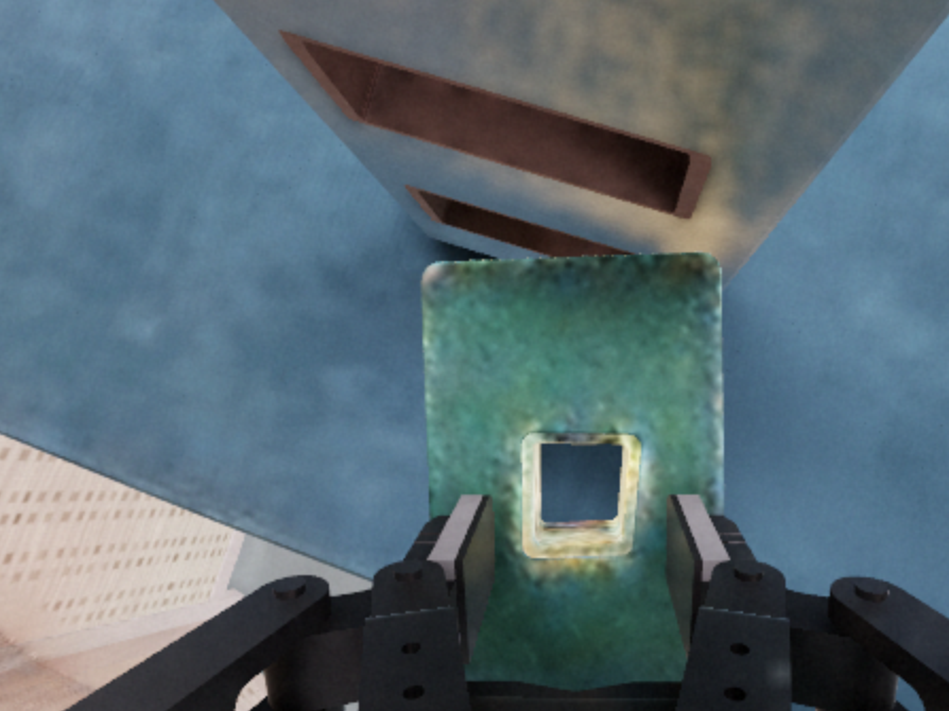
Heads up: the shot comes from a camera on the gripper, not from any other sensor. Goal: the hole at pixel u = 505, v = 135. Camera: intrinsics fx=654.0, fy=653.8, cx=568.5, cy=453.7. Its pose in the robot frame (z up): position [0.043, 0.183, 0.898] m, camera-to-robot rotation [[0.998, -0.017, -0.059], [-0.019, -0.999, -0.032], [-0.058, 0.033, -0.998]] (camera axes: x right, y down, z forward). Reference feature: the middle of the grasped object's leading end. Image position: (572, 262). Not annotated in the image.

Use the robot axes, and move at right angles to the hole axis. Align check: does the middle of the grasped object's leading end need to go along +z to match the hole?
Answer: Yes
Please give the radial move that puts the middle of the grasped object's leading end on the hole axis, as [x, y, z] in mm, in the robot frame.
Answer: [-15.0, 5.1, 33.0]
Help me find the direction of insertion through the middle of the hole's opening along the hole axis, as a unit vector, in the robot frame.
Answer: [0.32, 0.95, 0.00]
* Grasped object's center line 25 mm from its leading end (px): (574, 364)
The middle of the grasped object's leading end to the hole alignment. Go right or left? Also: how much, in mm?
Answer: 22 mm left
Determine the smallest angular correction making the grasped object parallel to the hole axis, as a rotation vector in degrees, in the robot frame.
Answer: [-6, 2, -19]
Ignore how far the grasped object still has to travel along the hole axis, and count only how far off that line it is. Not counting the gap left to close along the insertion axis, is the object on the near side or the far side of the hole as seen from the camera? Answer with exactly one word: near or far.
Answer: far
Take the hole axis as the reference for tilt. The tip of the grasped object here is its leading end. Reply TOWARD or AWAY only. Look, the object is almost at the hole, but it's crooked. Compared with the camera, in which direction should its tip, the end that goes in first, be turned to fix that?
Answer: AWAY
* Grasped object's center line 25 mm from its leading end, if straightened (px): (541, 359)
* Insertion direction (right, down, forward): [0.30, -0.95, -0.05]
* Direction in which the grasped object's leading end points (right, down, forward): [-0.02, -0.99, -0.14]
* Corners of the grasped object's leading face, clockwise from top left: (426, 257), (717, 249), (696, 267), (450, 274)
